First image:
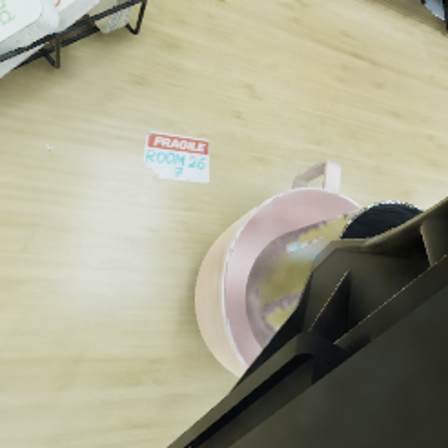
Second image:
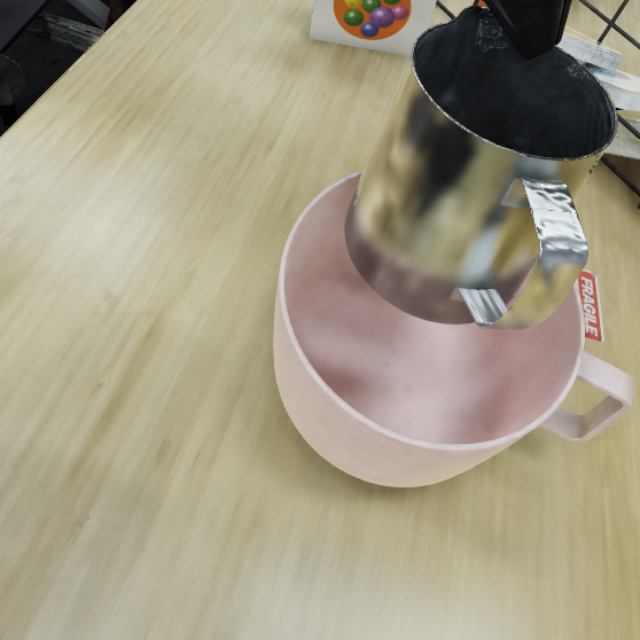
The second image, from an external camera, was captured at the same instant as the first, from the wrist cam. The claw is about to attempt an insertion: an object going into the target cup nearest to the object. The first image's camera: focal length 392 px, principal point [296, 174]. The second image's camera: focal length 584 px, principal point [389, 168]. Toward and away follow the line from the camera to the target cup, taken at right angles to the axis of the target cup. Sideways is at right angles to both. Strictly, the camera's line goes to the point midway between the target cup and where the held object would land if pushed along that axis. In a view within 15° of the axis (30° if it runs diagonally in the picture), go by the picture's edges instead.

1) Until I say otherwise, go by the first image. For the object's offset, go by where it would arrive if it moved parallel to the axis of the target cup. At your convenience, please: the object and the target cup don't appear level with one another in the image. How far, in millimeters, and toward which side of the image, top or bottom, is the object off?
Toward the bottom, 3.7 mm
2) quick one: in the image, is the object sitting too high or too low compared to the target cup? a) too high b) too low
b
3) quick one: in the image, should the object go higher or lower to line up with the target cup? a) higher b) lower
a
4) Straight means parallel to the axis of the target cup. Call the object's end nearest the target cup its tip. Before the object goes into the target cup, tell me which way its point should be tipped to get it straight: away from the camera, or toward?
Toward
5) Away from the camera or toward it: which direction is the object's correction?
Away from the camera.
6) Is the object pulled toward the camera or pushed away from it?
pulled
